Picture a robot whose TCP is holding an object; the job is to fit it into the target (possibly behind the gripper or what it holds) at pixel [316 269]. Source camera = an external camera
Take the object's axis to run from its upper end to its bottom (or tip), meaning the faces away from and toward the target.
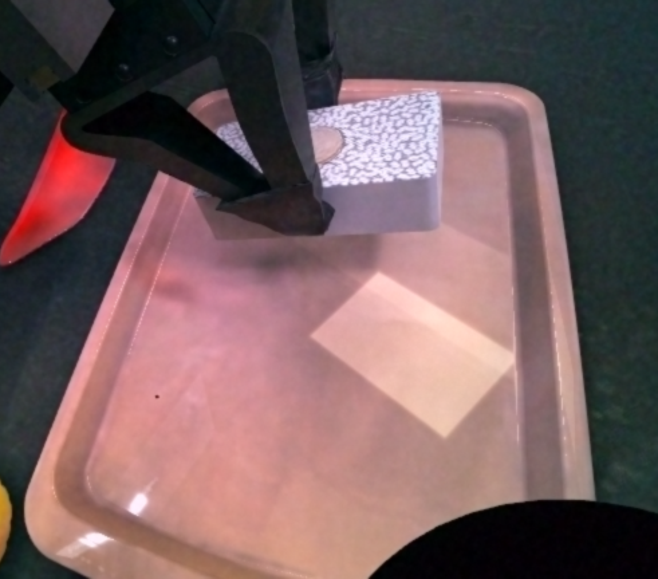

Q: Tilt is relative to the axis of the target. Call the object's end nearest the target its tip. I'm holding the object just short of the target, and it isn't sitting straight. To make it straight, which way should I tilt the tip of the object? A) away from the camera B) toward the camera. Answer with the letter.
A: A
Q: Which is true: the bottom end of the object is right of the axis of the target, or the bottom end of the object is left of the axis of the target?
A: Right
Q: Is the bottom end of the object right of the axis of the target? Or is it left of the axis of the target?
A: Right
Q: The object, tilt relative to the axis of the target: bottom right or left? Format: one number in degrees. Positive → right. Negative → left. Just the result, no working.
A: 10
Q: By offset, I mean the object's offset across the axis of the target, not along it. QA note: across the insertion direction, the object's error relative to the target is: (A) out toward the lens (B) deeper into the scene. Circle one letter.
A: B
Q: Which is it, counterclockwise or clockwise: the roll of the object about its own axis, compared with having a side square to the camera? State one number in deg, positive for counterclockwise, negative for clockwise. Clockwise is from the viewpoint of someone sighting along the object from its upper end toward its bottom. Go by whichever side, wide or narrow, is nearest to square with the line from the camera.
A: -19
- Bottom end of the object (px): [323, 195]
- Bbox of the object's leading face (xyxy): [213, 145, 444, 241]
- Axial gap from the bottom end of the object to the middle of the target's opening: 23.7 mm
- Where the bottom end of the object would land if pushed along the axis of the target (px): [324, 241]
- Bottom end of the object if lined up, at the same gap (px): [315, 225]
